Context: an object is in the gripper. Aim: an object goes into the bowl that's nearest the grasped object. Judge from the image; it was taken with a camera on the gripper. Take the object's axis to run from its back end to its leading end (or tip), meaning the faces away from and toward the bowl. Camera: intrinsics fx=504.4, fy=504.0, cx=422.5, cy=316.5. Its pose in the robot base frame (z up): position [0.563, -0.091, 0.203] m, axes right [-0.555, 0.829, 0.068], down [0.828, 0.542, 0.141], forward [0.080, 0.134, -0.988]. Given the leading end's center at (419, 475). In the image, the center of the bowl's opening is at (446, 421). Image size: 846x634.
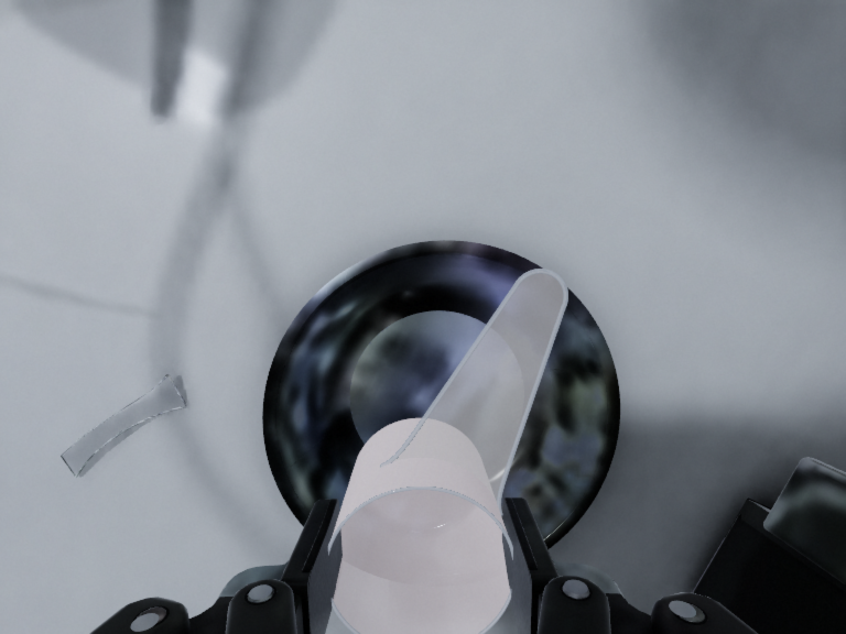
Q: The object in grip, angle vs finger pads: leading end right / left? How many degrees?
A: left, 1 deg

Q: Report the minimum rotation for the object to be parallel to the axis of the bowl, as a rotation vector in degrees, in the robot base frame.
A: [0, -5, 0]

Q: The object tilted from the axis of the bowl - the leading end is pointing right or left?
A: right

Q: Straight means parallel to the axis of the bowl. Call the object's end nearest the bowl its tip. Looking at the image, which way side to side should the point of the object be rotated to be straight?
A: Left

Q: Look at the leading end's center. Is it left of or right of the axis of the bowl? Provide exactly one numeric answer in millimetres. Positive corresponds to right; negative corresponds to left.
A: -13.4

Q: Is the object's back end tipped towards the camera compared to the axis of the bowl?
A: no

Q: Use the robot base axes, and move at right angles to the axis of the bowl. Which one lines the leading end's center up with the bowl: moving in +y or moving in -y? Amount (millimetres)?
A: +y, 1.3 mm

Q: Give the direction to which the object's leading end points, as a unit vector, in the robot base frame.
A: [-0.08, 0.01, -1.00]

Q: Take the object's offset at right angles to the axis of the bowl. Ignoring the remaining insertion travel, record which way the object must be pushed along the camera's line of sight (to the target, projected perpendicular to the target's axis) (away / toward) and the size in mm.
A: Toward, 11.2 mm

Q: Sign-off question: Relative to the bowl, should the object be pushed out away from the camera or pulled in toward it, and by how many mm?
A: In toward the camera, 11.2 mm

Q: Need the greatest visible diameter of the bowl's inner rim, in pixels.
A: 331 px

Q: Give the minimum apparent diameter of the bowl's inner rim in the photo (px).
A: 315 px

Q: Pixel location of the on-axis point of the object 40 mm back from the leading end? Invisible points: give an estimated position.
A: (420, 553)

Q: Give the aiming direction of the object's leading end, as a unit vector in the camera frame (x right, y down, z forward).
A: [-0.01, -0.21, 0.98]

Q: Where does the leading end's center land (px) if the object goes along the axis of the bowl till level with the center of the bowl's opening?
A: (416, 458)
